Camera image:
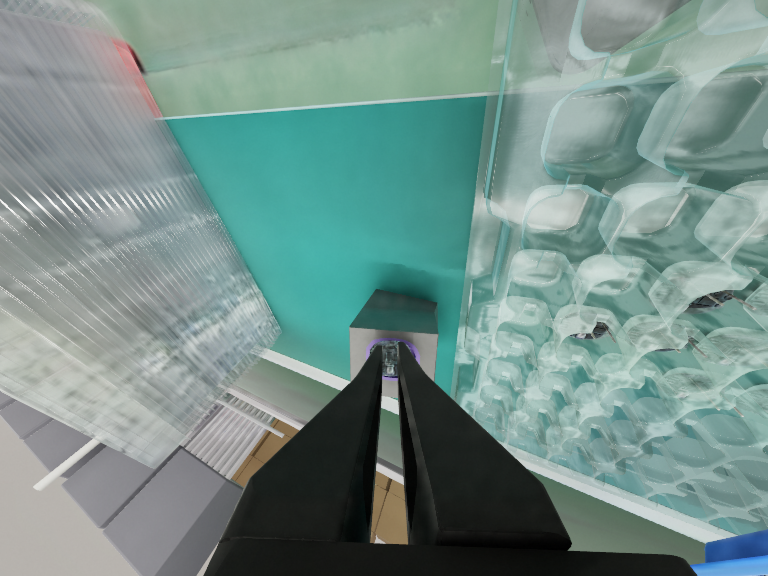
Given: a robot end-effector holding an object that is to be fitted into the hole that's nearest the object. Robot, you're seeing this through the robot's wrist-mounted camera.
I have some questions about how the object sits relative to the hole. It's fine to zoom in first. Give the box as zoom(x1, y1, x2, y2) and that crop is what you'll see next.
zoom(340, 310, 450, 420)
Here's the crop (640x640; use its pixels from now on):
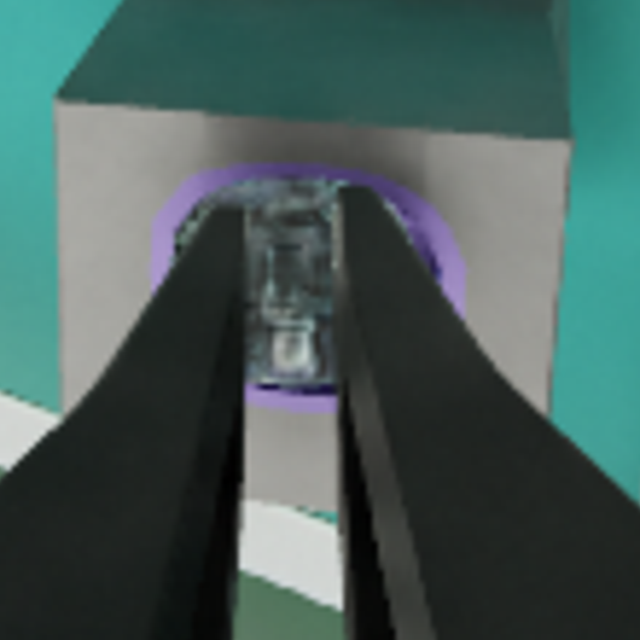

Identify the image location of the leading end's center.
[291, 280]

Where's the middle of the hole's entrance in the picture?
[302, 291]

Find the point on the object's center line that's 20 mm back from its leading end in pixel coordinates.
[291, 383]

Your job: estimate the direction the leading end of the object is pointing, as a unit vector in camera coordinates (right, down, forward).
[0.03, -0.11, 0.99]

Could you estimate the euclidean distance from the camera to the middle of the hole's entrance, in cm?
14.3 cm

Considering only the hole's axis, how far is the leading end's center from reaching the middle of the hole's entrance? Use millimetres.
8.1 mm

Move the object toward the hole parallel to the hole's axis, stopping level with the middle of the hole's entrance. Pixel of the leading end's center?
[300, 237]

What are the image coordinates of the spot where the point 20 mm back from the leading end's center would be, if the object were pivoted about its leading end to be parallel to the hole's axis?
[262, 412]

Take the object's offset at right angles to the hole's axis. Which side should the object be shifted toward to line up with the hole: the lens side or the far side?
the far side

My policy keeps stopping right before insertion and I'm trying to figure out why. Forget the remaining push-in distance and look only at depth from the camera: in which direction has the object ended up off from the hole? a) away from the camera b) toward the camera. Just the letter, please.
b

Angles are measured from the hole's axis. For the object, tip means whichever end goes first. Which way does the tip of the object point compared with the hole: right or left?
Left

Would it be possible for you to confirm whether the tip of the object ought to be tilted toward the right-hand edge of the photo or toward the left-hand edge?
It ought to be tilted toward the right-hand edge.

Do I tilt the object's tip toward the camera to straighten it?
Yes.

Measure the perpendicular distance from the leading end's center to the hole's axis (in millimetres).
6.3 mm
